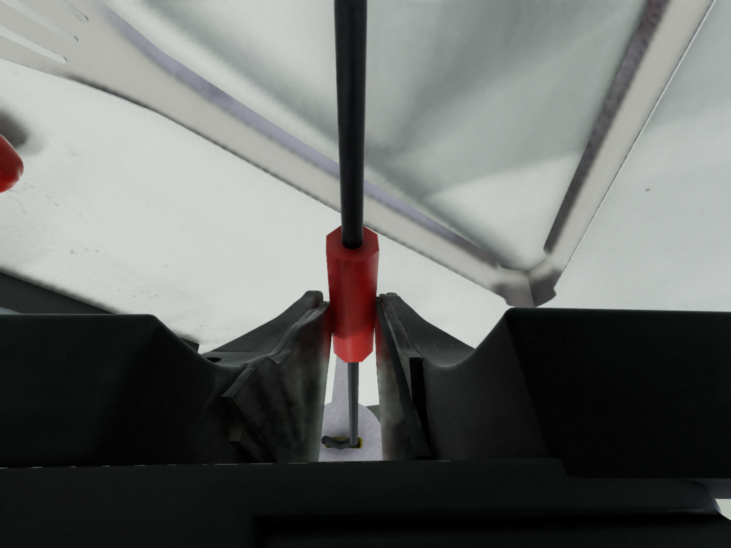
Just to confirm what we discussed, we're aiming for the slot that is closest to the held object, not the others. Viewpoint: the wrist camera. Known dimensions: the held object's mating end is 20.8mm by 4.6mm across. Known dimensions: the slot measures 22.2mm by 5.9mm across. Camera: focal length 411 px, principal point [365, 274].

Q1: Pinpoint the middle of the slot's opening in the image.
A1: [342, 442]
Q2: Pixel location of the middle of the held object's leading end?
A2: [340, 446]
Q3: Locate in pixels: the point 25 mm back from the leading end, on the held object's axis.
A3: [339, 430]
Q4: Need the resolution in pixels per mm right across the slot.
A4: 1.6
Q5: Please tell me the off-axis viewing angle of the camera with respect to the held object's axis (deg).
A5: 18°
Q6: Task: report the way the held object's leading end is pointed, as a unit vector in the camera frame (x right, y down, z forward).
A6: [-0.02, 0.66, 0.75]
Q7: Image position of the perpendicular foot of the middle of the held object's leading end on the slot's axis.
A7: [343, 441]
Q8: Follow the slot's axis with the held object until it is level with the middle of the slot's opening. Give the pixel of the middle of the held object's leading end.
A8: [340, 447]
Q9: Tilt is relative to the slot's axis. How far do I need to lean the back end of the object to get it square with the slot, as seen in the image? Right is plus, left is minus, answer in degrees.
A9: 3°
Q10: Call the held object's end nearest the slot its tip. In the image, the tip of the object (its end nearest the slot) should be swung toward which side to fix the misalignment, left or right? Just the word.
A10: left
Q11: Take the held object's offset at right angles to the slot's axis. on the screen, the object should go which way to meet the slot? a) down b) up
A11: b
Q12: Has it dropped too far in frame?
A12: Yes
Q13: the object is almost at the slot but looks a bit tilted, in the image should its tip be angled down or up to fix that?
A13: its tip should be angled up.
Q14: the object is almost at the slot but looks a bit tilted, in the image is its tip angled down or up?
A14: its tip is angled down.
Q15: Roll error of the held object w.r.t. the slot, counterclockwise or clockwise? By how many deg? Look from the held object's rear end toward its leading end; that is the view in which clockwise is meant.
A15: Counterclockwise, 3°
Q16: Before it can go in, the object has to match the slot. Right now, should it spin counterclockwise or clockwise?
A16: clockwise
